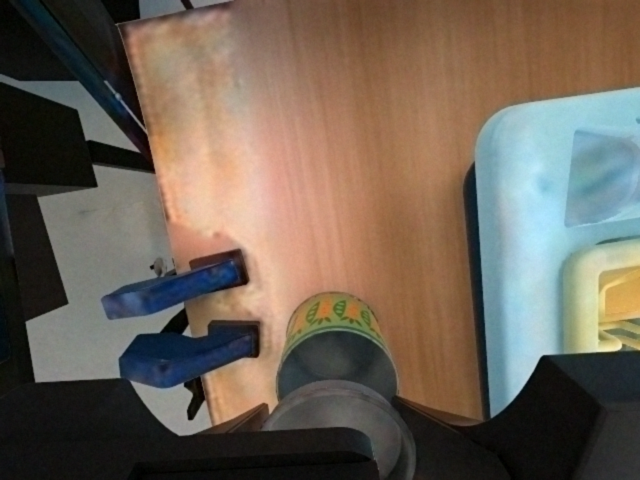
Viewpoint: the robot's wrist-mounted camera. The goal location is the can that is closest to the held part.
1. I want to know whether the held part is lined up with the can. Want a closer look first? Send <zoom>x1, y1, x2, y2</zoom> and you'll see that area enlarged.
<zoom>180, 200, 460, 480</zoom>
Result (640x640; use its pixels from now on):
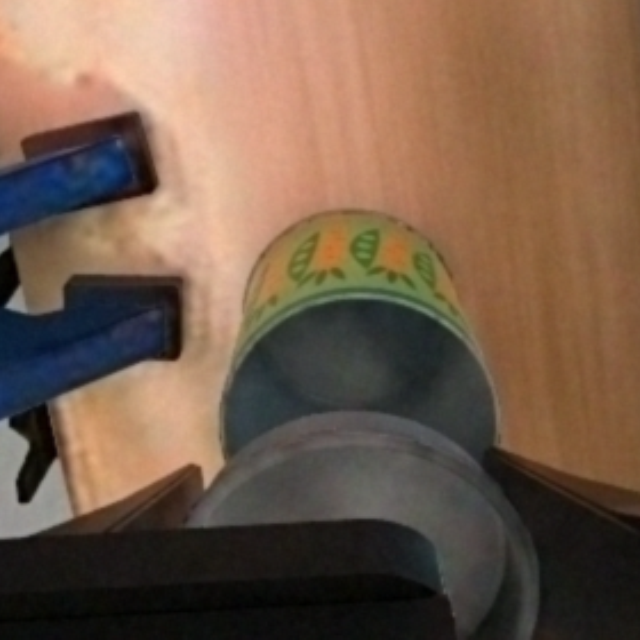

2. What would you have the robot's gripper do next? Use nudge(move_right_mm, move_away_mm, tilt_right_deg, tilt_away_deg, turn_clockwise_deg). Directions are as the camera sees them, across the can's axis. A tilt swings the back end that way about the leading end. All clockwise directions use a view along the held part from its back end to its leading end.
nudge(3.5, -7.1, -1, -3, 0)

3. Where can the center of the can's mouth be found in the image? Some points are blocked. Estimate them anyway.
(359, 426)

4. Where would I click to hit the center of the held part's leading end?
(350, 549)

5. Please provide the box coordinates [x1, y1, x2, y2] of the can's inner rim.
[226, 300, 493, 545]

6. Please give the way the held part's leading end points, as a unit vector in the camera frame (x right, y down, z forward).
[-0.01, -0.19, 0.98]

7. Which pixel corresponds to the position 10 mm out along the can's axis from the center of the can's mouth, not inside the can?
(362, 458)

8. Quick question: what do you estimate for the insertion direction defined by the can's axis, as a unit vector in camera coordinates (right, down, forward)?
[0.01, -0.14, 0.99]

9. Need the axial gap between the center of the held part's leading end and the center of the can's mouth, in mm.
25.0 mm

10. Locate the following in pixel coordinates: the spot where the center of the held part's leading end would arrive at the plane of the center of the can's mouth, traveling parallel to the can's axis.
(346, 456)
